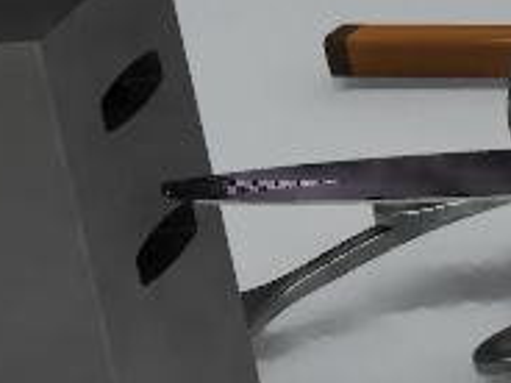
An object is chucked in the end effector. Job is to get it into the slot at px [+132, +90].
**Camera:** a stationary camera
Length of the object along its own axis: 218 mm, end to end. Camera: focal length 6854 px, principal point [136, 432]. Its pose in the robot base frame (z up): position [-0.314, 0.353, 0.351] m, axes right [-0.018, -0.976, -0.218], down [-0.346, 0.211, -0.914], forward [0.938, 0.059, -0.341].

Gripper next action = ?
Swing the object's tail end 2.3° toward the top of the picture and 2.4° to the near side, pivoting on its leading end. Move the object 13.5 mm toward the top of the picture and 6.1 mm to the far side. Then guide it straight in.

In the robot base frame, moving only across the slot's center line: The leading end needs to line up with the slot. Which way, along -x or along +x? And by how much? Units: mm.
+x, 9.4 mm

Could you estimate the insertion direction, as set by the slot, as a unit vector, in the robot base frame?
[0.39, 0.92, 0.00]

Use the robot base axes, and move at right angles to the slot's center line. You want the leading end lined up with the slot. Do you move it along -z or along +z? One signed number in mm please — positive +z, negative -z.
10.7

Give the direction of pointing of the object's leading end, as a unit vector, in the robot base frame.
[0.37, 0.93, 0.05]

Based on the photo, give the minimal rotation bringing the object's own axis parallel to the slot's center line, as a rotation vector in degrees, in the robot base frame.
[-3, 1, -1]
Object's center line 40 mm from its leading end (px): [439, 177]
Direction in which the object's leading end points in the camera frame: [-0.92, 0.02, 0.38]
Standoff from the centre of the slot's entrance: 5.6 mm
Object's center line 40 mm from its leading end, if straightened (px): [434, 165]
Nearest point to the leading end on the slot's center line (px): [169, 86]
